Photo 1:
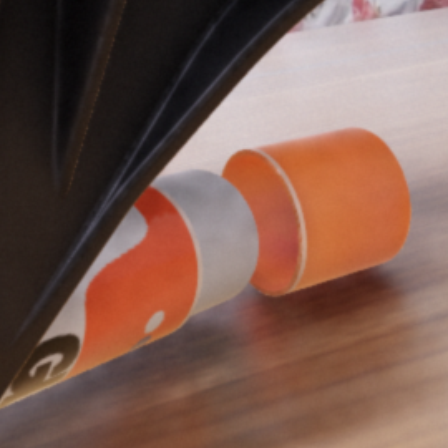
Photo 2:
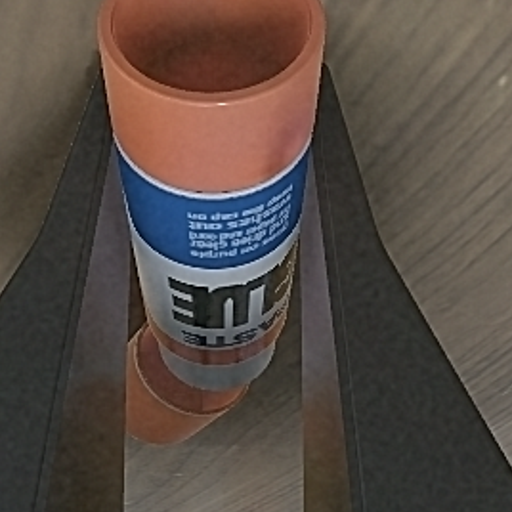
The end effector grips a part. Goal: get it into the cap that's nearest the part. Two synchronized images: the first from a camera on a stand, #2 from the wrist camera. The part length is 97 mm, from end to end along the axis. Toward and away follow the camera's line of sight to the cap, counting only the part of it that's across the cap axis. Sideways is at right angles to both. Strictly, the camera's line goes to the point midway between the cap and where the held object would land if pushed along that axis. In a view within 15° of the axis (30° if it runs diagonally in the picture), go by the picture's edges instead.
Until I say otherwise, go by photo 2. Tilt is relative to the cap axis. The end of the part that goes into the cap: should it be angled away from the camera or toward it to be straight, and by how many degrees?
Toward the camera, 19.4°
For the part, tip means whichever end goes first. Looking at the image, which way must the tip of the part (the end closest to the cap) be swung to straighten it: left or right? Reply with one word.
left
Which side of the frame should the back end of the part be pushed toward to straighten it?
Right
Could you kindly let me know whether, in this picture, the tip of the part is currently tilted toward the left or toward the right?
The tip is tilted toward the right.
